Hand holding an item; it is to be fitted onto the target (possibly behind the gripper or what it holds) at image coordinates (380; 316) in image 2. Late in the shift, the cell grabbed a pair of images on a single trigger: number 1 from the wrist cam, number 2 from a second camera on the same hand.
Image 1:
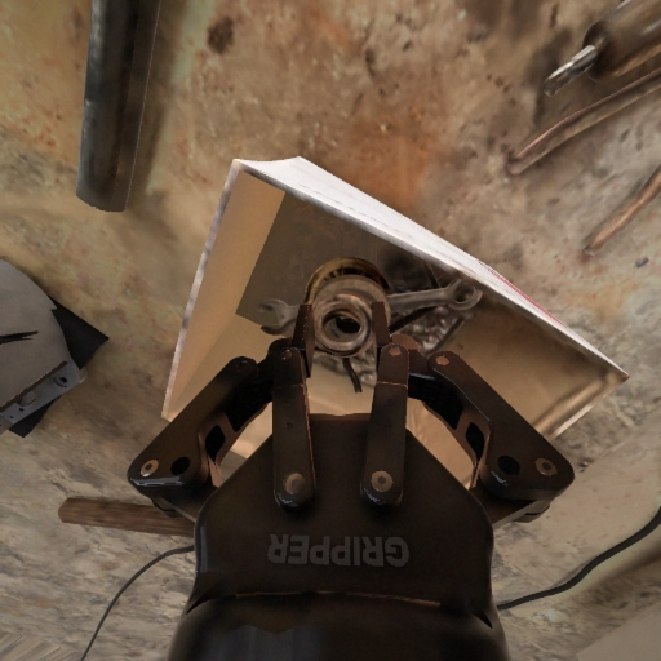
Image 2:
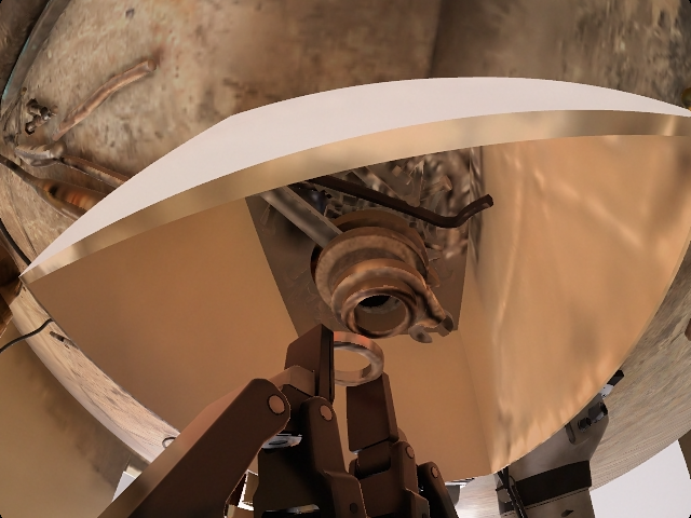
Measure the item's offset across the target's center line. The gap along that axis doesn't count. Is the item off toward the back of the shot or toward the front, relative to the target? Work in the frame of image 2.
Toward the back
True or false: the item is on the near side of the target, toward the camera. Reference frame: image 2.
False
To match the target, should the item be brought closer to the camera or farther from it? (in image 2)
Closer
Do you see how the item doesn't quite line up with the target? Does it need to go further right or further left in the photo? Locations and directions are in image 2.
It needs to go further right.
